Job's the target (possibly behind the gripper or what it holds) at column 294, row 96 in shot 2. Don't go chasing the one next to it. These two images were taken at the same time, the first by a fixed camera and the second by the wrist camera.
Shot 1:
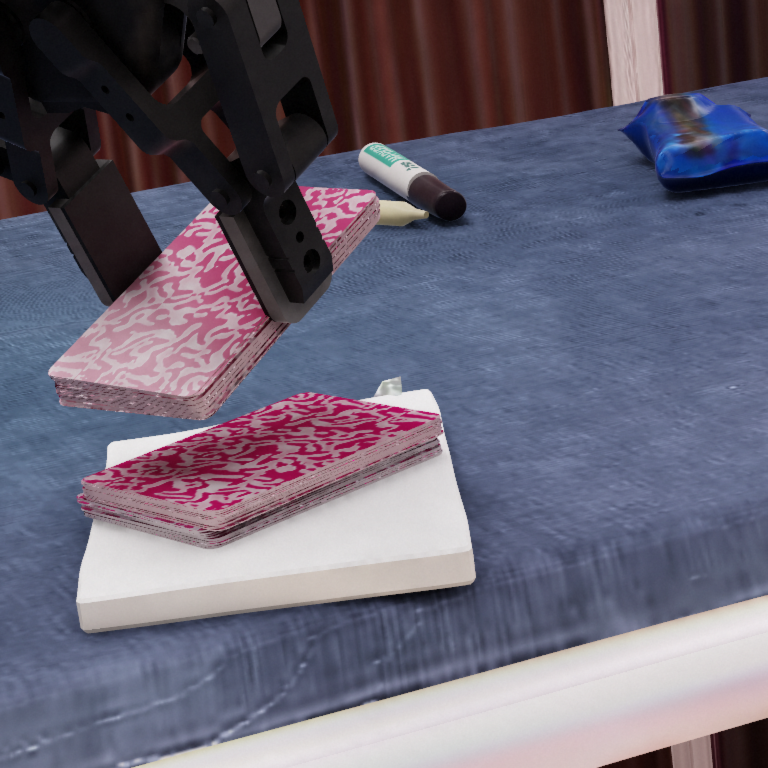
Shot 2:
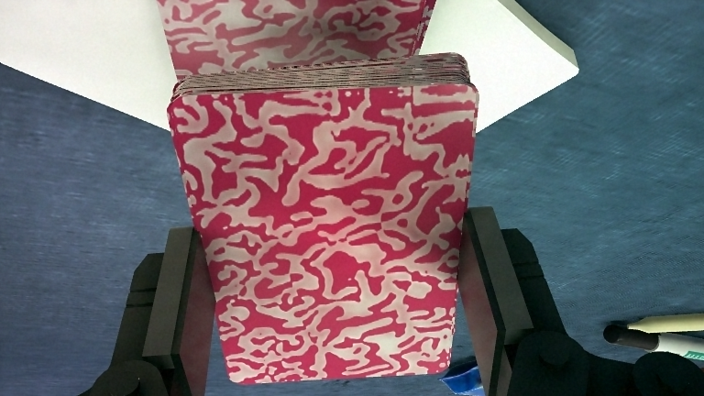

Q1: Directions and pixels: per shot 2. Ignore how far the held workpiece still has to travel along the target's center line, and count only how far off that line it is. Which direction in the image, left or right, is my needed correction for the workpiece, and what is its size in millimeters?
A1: Left, 8.6 mm
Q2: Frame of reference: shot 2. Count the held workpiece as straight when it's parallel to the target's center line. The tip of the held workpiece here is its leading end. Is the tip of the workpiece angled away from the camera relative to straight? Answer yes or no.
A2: yes
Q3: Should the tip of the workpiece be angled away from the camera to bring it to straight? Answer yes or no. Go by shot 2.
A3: no
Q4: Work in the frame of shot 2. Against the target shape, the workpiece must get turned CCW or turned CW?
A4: CW
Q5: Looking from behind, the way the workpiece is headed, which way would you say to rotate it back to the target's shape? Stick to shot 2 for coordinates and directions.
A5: Clockwise.
